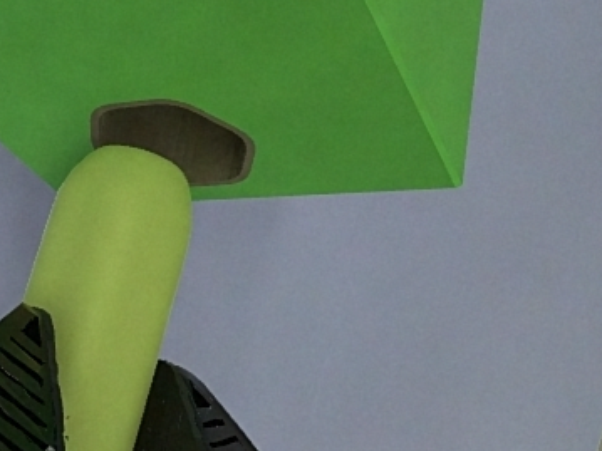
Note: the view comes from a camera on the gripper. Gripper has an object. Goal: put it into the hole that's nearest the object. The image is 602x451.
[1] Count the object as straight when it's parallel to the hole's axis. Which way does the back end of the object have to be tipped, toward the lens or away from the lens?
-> Toward the lens
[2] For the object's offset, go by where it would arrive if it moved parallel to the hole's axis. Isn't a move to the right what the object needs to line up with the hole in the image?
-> Yes
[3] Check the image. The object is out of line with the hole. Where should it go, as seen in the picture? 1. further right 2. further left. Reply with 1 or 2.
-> 1
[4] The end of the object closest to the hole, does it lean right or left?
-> It leans right.
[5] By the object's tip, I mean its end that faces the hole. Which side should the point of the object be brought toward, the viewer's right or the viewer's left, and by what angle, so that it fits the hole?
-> The viewer's left, 3°
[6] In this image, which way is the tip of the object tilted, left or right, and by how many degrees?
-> Right, 3 degrees
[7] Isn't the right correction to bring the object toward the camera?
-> No
